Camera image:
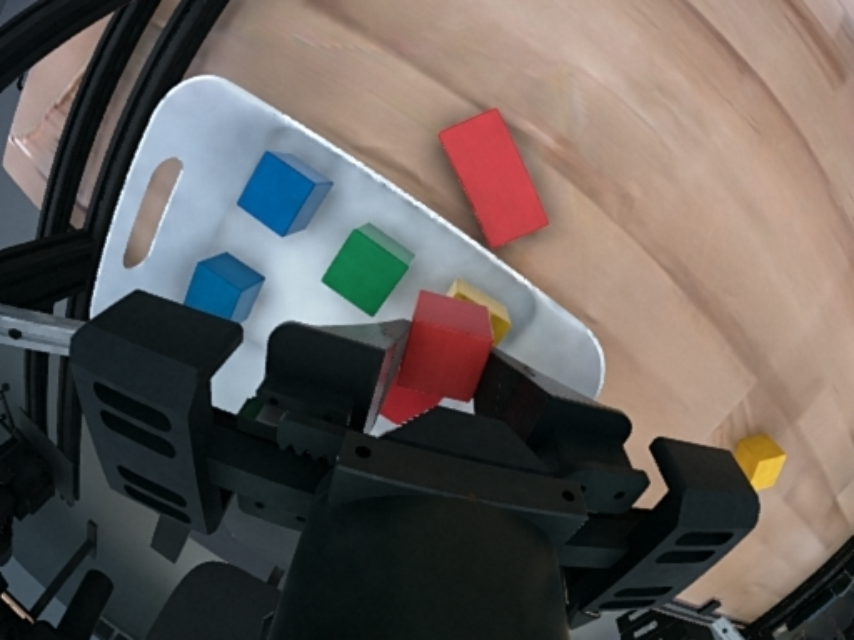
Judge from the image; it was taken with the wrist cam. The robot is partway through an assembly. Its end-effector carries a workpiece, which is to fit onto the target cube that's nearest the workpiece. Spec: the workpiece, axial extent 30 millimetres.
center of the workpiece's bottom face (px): (445, 327)
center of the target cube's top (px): (467, 335)
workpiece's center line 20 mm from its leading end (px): (444, 351)
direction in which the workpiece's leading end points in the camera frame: [0.06, -0.44, 0.90]
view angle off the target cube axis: 21 degrees
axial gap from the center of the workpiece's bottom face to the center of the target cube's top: 9.0 mm
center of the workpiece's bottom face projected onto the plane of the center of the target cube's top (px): (445, 320)
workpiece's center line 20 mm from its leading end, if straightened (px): (443, 345)
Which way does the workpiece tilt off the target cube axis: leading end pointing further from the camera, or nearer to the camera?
nearer
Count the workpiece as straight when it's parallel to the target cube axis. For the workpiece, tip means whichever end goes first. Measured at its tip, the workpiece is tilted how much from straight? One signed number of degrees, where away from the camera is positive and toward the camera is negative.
-7°
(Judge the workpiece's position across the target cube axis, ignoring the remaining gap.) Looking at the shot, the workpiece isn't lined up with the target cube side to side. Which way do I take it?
Right
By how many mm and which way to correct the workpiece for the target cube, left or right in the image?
9.9 mm right
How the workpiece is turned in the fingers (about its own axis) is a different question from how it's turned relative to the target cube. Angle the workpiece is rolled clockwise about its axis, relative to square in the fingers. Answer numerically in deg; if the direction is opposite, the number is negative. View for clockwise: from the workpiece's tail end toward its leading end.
-2
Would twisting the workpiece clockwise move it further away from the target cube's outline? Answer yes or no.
No
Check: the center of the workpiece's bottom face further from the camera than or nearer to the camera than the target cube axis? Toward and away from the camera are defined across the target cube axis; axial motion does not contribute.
nearer
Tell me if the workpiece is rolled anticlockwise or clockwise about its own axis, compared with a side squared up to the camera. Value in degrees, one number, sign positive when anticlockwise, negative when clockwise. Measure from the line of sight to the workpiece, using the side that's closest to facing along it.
-13
